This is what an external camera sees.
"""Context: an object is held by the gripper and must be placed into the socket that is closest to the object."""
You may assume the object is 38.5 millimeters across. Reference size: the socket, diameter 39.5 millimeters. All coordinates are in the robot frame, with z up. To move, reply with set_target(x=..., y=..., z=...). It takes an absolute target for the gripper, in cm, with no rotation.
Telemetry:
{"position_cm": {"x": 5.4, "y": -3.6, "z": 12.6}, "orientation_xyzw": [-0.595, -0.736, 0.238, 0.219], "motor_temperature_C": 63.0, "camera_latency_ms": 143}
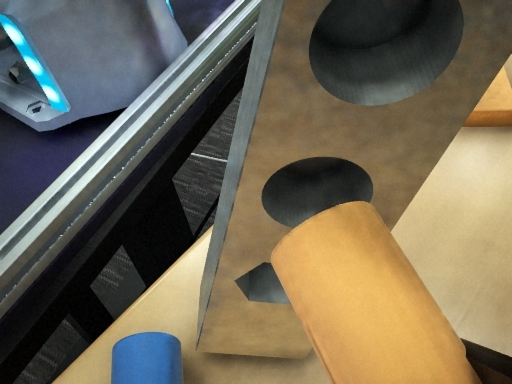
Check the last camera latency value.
143 ms
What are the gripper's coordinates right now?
{"x": 5.4, "y": -3.6, "z": 12.6}
